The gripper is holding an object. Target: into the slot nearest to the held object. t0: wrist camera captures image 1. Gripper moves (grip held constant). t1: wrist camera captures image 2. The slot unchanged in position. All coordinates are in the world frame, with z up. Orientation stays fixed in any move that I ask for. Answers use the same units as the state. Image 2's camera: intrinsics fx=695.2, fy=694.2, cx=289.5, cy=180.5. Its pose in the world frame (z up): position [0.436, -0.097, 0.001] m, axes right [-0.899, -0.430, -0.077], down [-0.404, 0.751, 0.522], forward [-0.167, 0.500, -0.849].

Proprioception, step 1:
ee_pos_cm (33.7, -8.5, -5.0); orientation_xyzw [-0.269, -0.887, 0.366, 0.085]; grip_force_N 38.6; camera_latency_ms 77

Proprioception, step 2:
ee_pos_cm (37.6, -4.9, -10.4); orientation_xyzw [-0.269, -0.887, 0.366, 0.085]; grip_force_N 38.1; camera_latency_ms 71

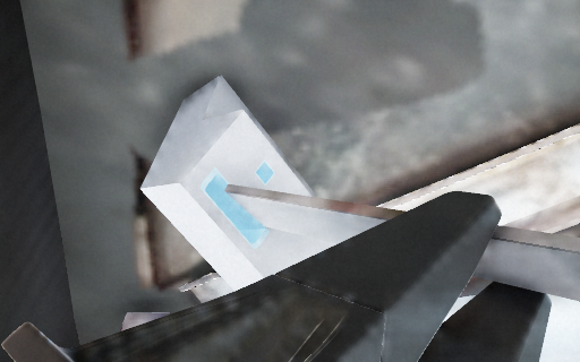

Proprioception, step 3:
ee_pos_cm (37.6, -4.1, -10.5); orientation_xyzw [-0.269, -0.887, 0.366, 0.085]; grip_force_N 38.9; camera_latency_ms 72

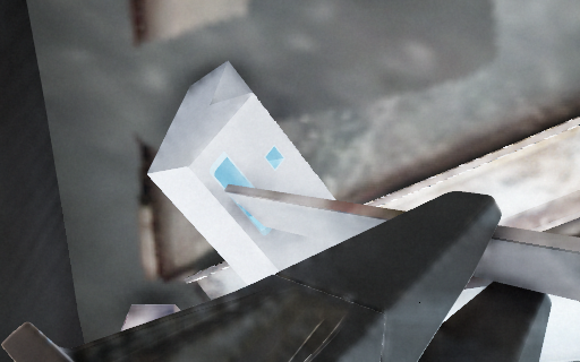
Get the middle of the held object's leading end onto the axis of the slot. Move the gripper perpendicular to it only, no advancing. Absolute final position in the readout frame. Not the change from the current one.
(37.7, -4.3, -10.7)
